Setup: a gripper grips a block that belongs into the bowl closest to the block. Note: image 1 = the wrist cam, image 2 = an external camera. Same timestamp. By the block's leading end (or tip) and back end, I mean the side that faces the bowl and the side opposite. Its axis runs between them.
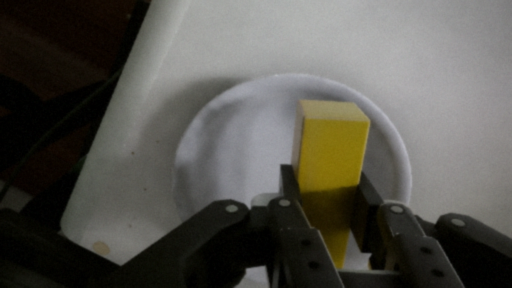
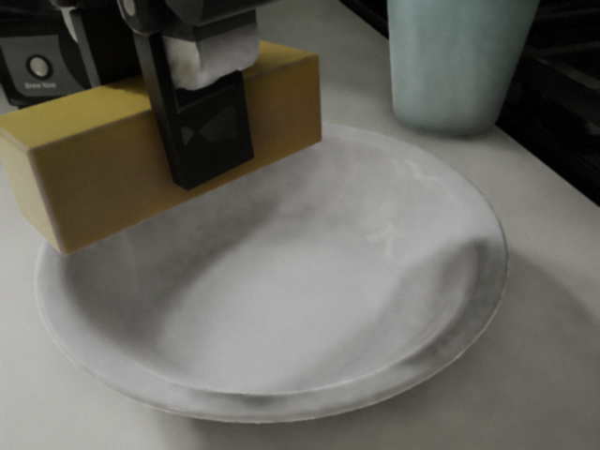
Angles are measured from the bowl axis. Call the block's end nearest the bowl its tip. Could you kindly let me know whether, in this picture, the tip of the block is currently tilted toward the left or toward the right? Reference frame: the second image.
The tip is tilted toward the right.
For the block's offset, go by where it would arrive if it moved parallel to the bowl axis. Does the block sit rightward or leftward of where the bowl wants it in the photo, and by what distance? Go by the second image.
Leftward, 23.2 mm
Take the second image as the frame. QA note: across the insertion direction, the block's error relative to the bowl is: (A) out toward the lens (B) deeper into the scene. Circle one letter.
A
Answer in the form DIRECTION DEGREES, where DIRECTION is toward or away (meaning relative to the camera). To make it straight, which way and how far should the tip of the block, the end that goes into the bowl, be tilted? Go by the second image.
away 4
